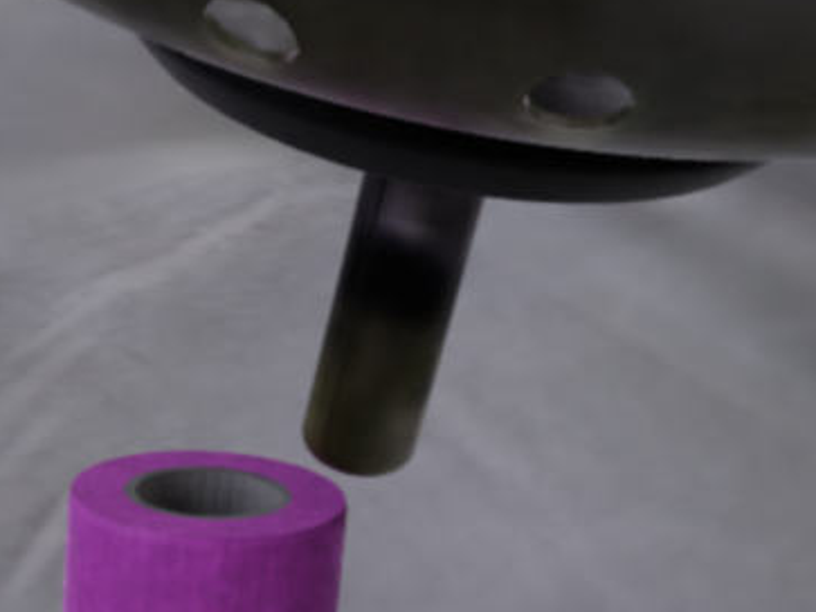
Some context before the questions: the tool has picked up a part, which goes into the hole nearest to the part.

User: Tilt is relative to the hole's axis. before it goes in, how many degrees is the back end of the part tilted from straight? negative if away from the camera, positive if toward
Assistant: +12°
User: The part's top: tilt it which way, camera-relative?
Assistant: Away from the camera.
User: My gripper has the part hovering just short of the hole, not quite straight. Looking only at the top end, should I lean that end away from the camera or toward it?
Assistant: Away from the camera.
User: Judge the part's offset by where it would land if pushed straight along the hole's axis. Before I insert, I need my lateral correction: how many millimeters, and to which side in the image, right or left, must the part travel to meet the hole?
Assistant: 8.5 mm, left
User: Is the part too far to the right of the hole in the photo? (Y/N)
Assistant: Y
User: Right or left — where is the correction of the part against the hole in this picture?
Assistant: Left
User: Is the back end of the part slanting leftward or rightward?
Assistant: It slants rightward.
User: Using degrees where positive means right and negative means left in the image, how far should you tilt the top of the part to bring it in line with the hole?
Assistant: -7°
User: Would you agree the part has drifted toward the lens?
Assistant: Yes
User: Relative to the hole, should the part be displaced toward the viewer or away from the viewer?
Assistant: Away from the viewer
